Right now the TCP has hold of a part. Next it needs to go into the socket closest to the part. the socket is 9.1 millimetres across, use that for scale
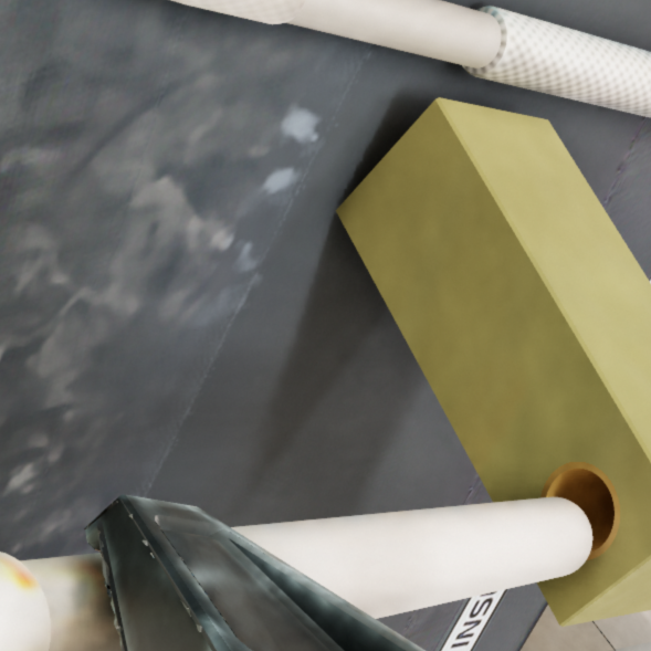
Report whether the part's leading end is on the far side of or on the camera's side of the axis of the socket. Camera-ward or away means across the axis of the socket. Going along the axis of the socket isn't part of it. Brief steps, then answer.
Leading end at (555, 536), socket at (579, 511)
Gap along the axis ≈ 2.2 mm
Pushed straight in, it lands at (568, 535)
Its miss has a component of 13.6 px away from the camera
Scale that way ≈ 7.6 px/mm
Offset = 13.6 / 7.6 = 1.8 mm
=> far side
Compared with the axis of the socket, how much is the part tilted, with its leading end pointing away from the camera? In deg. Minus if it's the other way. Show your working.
If it were straight, the part would be seen about 37° from end-on
It's seen about 21° from end-on
Its rear end leans 37 - 21 = 16° towards the camera, so its leading end points away from the camera
=> 16
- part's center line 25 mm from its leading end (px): (460, 551)
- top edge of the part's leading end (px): (550, 497)
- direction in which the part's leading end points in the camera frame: [0.43, 0.03, 0.90]
